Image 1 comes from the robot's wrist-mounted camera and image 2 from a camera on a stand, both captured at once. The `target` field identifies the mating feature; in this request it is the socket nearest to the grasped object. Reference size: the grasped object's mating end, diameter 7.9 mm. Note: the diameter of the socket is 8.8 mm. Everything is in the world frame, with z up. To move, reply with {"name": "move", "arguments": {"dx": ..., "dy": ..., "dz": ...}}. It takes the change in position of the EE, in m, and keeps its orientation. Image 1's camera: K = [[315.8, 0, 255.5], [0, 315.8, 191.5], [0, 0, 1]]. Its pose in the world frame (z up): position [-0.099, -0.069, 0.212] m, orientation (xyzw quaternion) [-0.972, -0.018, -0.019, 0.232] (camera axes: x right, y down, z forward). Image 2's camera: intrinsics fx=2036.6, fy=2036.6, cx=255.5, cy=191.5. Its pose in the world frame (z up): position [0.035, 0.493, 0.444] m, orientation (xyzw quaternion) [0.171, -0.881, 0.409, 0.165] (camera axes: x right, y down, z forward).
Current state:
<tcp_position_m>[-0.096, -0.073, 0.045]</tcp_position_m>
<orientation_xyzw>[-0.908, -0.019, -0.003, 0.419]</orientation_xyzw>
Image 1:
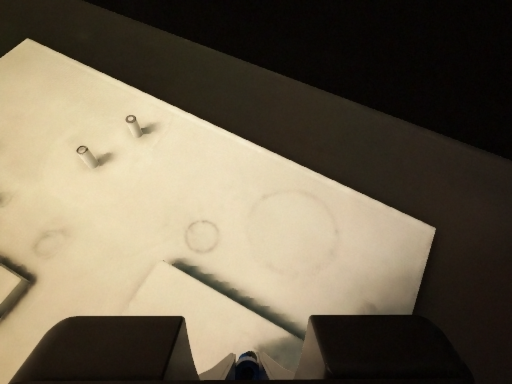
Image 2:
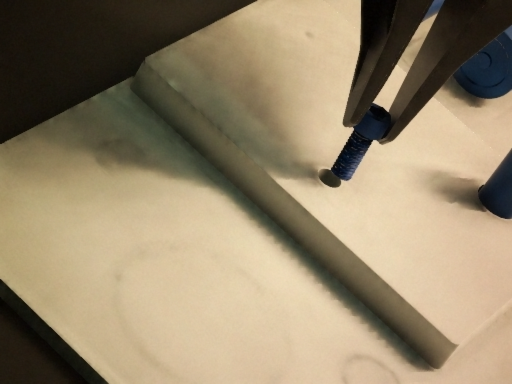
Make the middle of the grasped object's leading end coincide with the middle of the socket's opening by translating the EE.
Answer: {"name": "move", "arguments": {"dx": 0.003, "dy": 0.000, "dz": -0.003}}
